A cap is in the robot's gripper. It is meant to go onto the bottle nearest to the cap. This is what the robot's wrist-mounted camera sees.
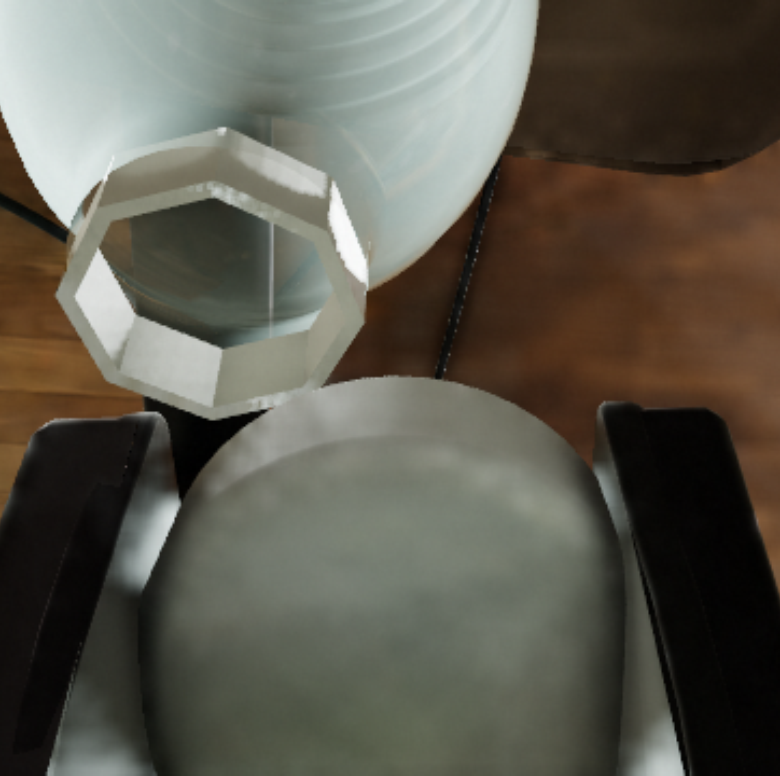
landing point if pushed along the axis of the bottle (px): (400, 295)
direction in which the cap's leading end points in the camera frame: [-0.09, -0.32, 0.94]
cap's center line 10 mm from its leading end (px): (396, 675)
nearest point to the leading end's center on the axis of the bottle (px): (157, 613)
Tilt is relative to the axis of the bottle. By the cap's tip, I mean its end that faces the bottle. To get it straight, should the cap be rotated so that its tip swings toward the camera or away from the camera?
Toward the camera
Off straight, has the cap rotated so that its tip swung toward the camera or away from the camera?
Away from the camera
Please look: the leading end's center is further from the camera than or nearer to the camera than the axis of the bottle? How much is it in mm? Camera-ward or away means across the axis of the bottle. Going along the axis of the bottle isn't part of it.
3 mm nearer
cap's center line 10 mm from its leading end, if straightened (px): (399, 724)
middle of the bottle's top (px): (213, 310)
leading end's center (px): (399, 592)
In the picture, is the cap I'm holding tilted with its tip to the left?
No
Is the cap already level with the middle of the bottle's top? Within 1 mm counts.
no
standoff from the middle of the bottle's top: 32 mm
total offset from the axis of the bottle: 15 mm
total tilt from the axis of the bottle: 22°
